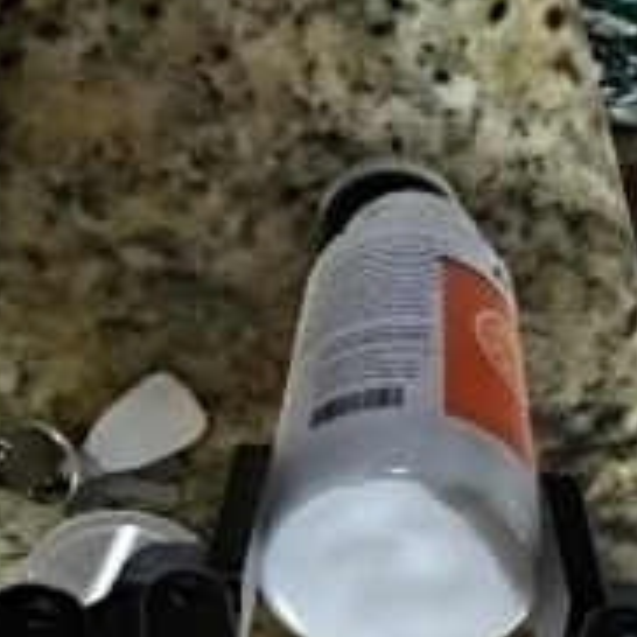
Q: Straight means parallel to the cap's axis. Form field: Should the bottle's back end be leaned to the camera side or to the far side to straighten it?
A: The back end should be leaned 7° to the camera side.
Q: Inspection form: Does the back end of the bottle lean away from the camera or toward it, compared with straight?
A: The back end leans 7° away from the camera.
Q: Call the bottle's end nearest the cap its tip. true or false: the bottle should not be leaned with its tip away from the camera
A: false
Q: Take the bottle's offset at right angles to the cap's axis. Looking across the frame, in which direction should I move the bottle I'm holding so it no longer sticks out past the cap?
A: To the left.
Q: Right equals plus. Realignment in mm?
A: -6 mm
